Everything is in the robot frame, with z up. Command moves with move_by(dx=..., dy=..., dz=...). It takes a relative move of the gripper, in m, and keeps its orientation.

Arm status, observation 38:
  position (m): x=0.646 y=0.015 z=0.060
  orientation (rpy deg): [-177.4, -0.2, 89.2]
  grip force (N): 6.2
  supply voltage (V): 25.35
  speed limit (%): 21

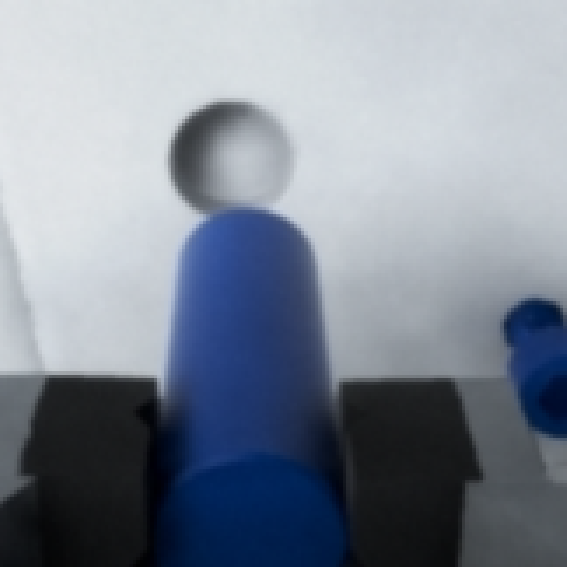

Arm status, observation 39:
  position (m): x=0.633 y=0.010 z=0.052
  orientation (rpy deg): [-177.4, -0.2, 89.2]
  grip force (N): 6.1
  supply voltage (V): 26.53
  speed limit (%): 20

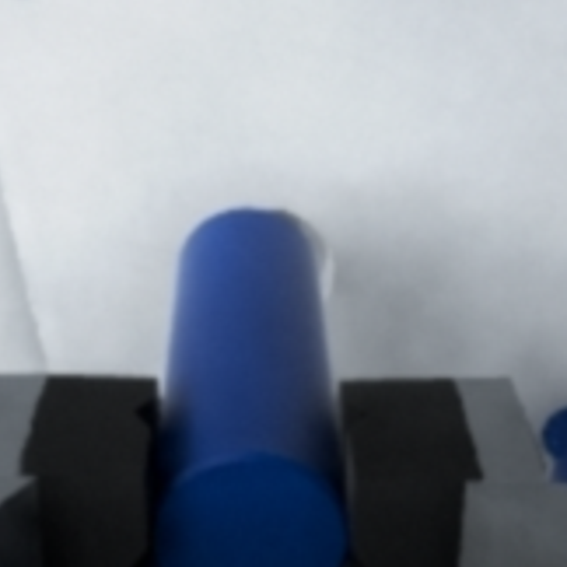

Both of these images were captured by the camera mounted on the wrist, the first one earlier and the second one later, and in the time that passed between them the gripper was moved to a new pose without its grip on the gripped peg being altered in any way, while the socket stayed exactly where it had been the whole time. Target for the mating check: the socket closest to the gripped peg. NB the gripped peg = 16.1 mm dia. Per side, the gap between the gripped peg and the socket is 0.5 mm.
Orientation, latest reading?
[-177.4, -0.2, 89.2]
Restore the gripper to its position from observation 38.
move_by(dx=0.013, dy=0.005, dz=0.008)
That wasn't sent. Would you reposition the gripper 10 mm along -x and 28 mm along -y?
move_by(dx=-0.010, dy=-0.028, dz=0.000)
